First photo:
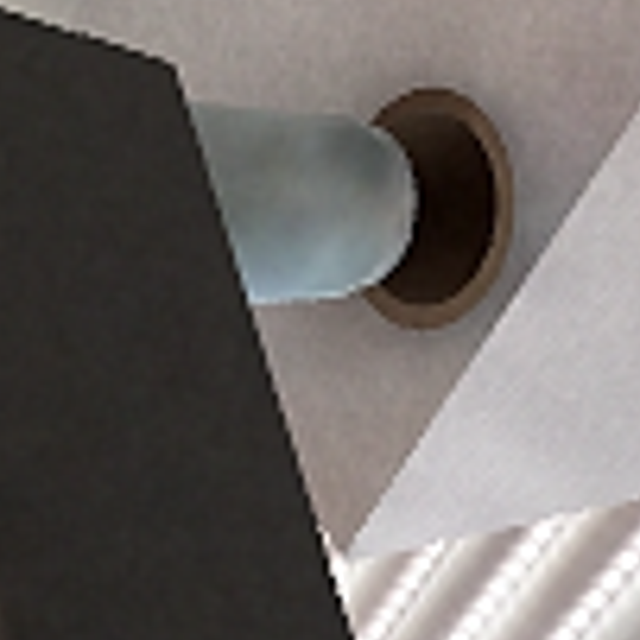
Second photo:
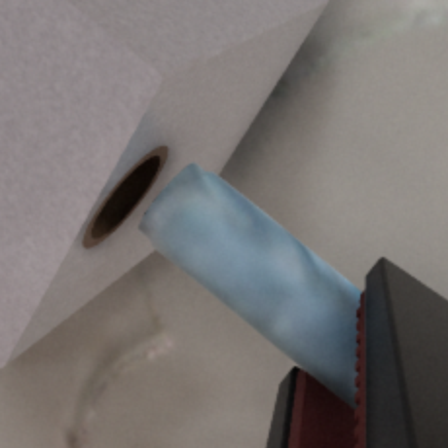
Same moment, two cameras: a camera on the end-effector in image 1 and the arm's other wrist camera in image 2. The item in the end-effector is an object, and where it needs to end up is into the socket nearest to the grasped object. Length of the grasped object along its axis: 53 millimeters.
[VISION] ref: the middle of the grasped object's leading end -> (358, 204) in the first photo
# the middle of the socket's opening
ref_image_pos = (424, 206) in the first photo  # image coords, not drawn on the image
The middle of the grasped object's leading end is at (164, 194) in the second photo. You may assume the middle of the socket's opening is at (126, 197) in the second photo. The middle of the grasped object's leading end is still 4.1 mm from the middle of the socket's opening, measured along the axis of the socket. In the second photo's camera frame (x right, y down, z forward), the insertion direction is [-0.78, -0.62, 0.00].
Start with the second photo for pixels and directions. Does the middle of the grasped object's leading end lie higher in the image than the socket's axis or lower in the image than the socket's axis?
Higher
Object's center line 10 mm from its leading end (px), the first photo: (282, 203)
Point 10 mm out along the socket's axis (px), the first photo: (351, 206)
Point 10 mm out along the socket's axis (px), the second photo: (175, 236)
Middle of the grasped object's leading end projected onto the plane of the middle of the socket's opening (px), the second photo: (144, 178)
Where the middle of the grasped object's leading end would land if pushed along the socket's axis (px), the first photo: (388, 204)
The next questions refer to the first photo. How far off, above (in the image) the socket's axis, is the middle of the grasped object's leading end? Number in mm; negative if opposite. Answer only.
+0.2
